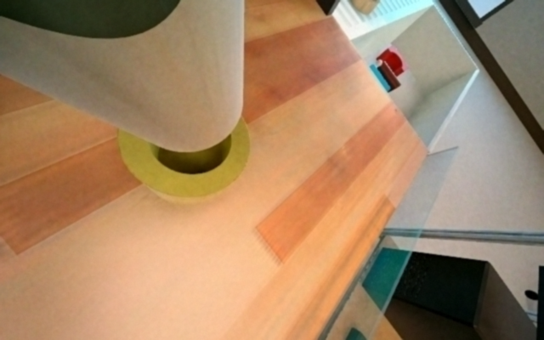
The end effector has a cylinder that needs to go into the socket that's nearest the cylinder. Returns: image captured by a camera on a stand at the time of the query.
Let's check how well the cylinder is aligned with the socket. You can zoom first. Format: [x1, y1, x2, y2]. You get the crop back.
[40, 0, 320, 280]
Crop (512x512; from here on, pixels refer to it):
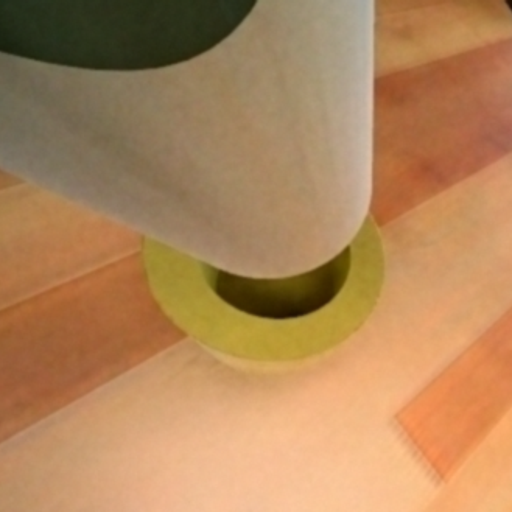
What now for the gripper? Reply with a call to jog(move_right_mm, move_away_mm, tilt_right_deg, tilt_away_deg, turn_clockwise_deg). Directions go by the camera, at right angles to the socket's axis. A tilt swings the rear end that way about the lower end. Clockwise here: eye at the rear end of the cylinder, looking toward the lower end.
jog(1.6, 2.7, 15, 10, 0)
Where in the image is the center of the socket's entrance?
[279, 250]
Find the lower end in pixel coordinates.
[269, 178]
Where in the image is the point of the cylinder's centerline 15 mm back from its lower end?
[224, 108]
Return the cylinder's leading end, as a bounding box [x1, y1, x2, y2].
[155, 82, 371, 279]
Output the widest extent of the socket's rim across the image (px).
156
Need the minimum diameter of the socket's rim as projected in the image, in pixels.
131
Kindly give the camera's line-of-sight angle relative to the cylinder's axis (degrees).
28
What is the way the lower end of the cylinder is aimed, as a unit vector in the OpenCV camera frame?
[-0.16, 0.08, 0.98]
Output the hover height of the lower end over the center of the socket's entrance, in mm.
30.6
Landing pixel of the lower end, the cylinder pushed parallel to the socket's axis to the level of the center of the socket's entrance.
[271, 260]
